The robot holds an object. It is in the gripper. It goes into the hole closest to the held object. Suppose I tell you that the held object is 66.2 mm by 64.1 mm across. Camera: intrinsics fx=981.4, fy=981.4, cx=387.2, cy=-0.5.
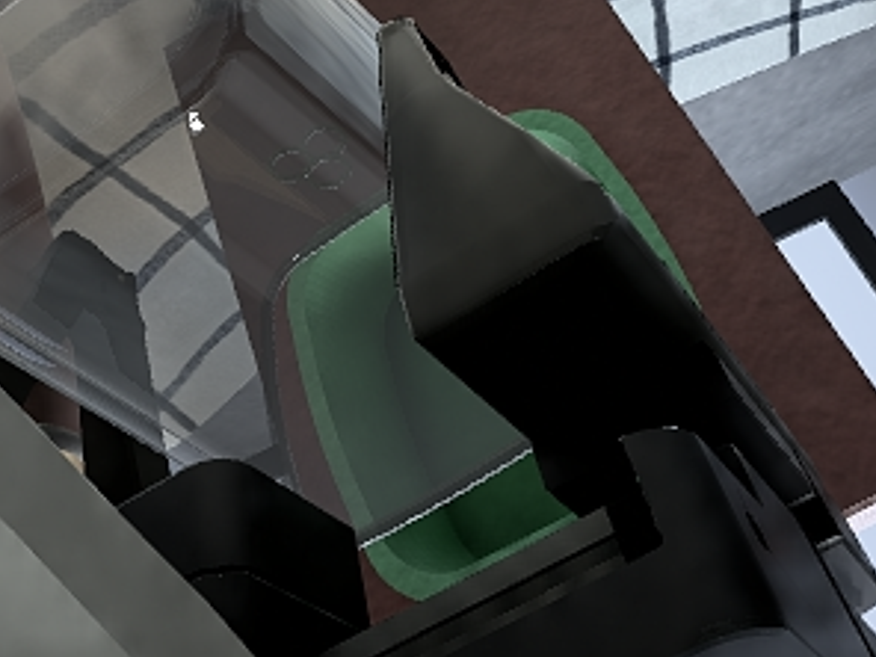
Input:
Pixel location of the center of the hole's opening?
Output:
[482, 333]
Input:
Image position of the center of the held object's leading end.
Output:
[413, 327]
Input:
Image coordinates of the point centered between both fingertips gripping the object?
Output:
[245, 153]
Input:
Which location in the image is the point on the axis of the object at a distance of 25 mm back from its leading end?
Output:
[337, 267]
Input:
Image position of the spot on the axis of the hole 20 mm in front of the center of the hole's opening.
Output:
[442, 312]
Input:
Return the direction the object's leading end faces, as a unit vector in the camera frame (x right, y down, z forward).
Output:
[0.54, 0.61, 0.59]
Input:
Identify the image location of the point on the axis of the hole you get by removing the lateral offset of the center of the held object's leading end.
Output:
[464, 323]
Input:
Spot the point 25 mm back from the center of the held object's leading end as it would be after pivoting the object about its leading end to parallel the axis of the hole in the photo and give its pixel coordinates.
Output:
[352, 299]
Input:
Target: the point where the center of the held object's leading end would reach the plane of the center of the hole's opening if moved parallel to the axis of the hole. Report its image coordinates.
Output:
[433, 337]
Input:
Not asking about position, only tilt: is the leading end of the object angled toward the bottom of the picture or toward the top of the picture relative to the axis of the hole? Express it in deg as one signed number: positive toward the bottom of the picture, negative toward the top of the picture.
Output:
8
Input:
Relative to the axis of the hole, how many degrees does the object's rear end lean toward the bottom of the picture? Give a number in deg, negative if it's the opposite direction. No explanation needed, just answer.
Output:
-8
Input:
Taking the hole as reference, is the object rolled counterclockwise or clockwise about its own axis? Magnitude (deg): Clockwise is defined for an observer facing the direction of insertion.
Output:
1° counterclockwise
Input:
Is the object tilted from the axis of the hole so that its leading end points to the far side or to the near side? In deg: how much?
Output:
13° to the near side
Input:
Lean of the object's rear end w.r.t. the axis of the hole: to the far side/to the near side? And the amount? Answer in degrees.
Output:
13° to the far side
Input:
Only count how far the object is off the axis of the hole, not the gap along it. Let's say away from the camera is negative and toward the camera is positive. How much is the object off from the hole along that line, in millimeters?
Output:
-9 mm
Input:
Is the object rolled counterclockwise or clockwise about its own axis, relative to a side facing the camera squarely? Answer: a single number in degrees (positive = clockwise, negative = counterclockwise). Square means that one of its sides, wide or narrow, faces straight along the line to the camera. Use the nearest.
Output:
29
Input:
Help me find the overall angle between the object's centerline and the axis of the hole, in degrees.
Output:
16
